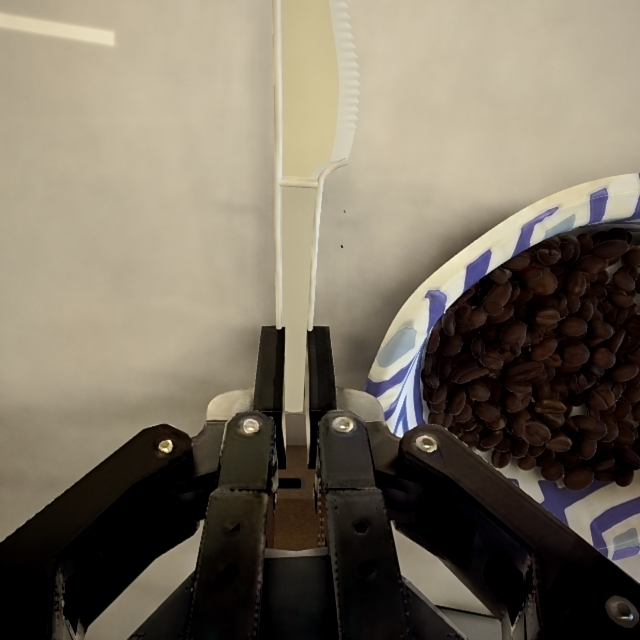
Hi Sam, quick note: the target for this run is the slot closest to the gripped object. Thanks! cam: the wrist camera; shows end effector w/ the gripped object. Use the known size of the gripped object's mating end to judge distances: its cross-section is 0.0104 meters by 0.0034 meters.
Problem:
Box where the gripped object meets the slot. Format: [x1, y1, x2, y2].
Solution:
[200, 320, 420, 540]
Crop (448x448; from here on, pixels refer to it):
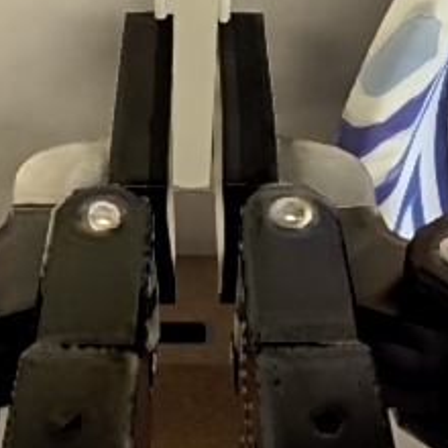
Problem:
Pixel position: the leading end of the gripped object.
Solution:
[188, 190]
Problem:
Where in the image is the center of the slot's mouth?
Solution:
[172, 332]
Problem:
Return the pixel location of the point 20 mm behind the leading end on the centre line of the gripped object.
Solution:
[190, 98]
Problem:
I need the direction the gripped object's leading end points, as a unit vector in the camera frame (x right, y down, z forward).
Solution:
[-0.04, 0.79, 0.61]
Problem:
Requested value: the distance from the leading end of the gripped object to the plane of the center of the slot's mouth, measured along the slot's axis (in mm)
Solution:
35.0 mm
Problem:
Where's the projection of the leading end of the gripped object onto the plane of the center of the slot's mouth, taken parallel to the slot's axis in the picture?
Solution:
[180, 348]
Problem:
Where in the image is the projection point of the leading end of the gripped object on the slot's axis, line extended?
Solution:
[179, 175]
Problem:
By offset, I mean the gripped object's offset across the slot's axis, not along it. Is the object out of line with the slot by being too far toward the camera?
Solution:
Yes
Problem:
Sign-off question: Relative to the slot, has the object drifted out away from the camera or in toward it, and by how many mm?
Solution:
In toward the camera, 3.8 mm
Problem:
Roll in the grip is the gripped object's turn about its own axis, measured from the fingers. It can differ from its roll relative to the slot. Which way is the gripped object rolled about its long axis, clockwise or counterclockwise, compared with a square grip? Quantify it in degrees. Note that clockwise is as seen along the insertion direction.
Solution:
clockwise, 6°
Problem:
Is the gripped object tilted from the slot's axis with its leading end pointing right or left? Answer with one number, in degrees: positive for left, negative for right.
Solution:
-1
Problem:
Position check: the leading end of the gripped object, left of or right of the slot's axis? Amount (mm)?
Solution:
right, 1.6 mm
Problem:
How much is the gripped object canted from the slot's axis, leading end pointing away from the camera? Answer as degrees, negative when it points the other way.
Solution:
+8
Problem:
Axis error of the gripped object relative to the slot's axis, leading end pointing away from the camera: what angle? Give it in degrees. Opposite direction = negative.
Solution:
+8
